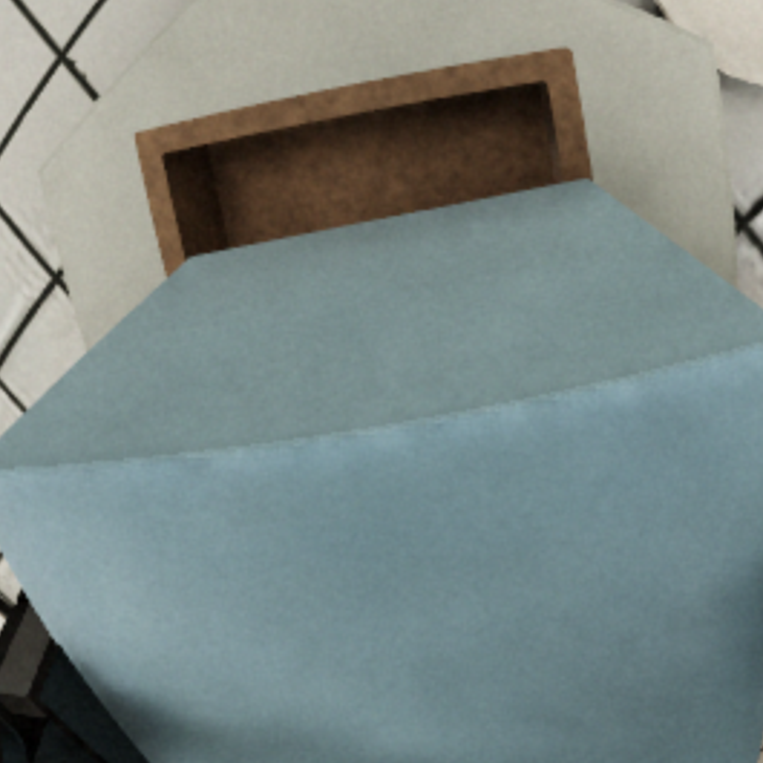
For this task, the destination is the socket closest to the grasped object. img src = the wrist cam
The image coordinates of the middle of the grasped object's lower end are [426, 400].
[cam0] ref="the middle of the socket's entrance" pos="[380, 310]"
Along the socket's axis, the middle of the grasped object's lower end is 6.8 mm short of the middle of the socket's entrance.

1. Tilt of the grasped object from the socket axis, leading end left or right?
left

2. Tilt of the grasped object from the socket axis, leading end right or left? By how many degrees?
left, 6 deg

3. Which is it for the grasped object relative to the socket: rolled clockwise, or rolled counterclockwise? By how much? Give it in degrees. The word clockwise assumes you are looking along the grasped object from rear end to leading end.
counterclockwise, 1 deg

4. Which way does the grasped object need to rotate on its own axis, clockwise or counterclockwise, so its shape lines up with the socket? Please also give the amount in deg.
clockwise, 1 deg

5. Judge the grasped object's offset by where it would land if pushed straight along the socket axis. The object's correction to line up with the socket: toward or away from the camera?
Toward

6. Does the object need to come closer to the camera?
Yes.

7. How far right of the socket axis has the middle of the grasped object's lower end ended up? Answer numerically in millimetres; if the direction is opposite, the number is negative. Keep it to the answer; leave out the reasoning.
13

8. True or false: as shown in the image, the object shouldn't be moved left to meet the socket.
False

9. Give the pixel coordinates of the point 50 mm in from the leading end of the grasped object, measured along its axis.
[431, 587]

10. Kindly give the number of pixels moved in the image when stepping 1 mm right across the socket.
5.3

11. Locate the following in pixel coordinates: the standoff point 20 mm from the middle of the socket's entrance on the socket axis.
[361, 351]

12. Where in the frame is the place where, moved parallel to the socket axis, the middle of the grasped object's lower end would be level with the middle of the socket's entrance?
[429, 384]

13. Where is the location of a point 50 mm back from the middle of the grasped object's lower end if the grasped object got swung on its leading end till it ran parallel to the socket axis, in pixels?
[389, 581]

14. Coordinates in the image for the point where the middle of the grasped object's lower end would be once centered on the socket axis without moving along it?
[374, 323]
